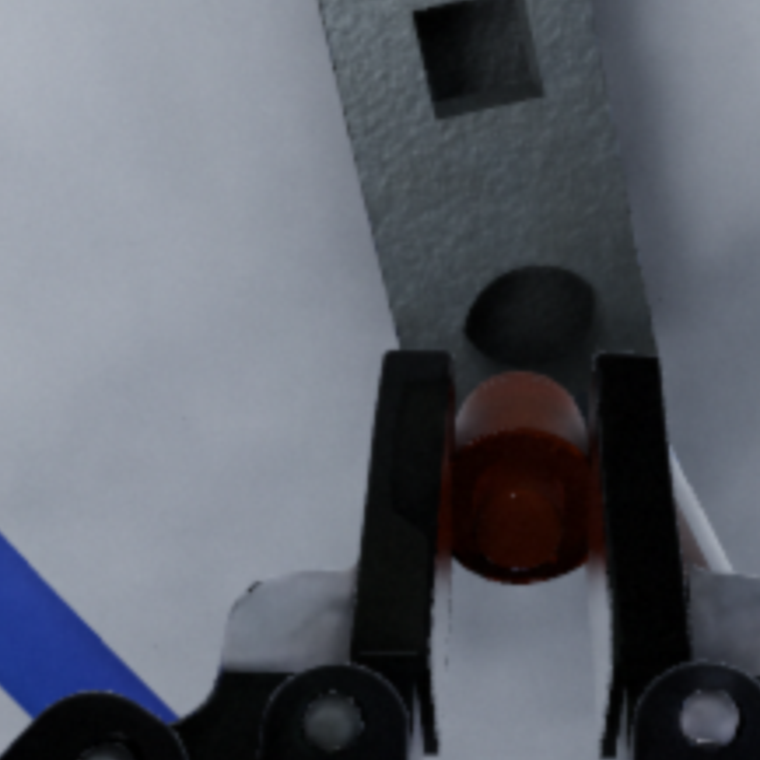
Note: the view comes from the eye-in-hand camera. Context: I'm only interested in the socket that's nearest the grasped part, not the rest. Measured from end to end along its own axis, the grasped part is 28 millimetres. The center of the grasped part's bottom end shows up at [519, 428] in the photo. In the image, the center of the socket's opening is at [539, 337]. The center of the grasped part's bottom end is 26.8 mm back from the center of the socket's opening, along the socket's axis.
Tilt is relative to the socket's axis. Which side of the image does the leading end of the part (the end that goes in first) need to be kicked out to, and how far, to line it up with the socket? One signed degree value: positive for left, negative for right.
5.2°
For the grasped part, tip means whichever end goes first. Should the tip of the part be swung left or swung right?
It should be swung left.
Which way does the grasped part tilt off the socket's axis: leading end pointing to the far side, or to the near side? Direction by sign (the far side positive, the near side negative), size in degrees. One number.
2.2
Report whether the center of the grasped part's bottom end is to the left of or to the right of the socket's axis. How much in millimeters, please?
left, 5.8 mm
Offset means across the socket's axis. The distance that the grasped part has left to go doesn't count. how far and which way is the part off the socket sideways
5.8 mm left
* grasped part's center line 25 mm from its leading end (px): [518, 518]
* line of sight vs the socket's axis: 19.5°
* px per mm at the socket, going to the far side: 6.8
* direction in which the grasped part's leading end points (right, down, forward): [0.02, -0.16, 0.99]
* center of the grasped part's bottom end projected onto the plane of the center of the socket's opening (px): [501, 355]
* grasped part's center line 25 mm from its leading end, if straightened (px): [542, 520]
